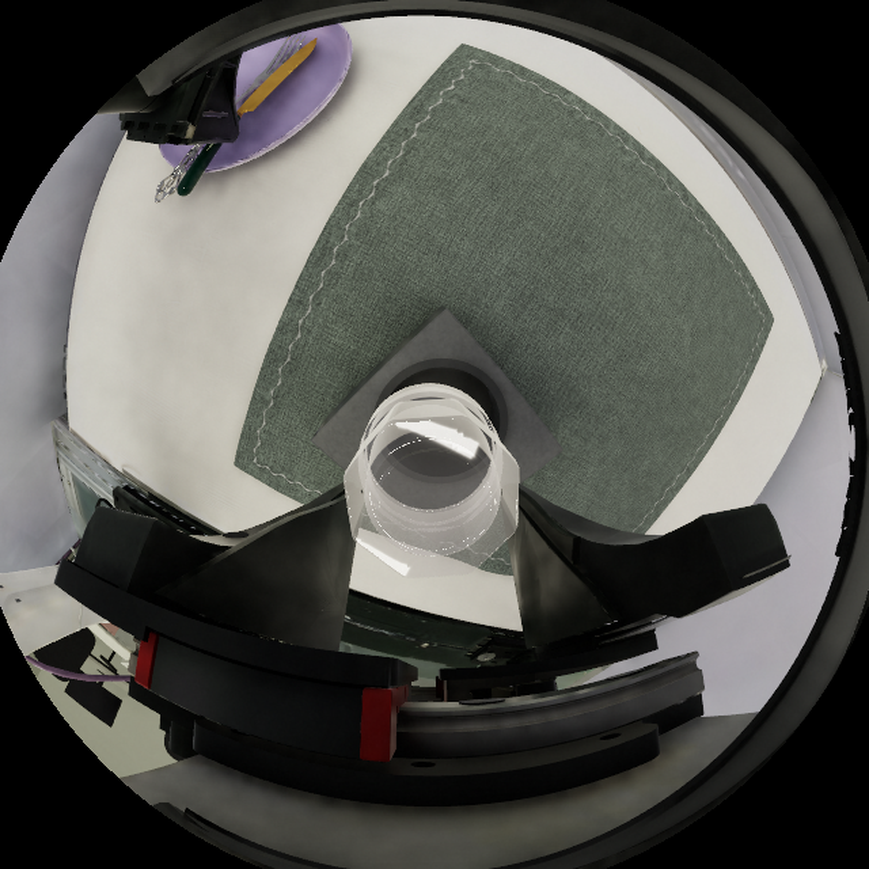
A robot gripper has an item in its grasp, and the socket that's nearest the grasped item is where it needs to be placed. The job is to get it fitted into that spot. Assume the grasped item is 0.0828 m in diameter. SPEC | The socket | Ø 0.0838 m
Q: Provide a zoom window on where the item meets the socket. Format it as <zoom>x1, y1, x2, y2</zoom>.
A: <zoom>270, 310, 600, 640</zoom>
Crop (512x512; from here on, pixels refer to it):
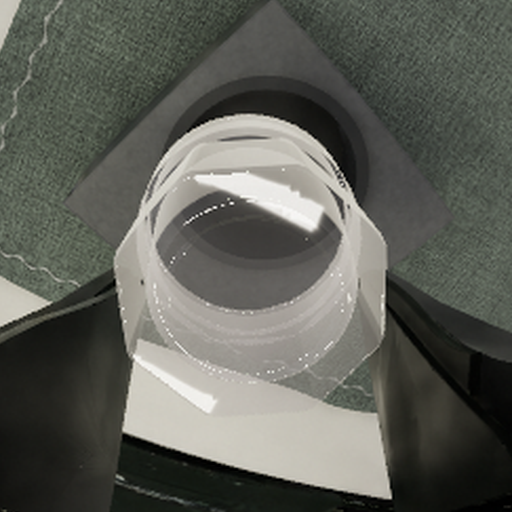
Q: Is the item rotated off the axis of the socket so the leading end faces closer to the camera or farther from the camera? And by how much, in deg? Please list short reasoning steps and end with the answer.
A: If it were straight, the item would be seen about 27° from end-on
It's seen about 13° from end-on
Its rear end leans 27 - 13 = 14° closer to the camera, so its leading end points farther from the camera
Answer: Farther, 14°
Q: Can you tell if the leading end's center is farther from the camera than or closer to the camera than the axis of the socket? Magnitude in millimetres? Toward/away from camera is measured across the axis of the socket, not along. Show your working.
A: Leading end at (247, 218), socket at (265, 180)
Gap along the axis ≈ 30.0 mm
Pushed straight in, it lands at (245, 188)
Its miss has a component of 5.7 px farther from the camera
Scale that way ≈ 2.03 px/mm
Offset = 5.7 / 2.03 = 2.8 mm
Answer: Farther, 2.8 mm
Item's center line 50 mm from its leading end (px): (249, 254)
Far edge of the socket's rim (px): (273, 259)
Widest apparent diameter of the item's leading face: 204 px
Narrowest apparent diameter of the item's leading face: 199 px
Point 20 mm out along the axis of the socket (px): (268, 199)
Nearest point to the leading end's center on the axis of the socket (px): (270, 210)
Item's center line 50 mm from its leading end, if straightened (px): (252, 291)
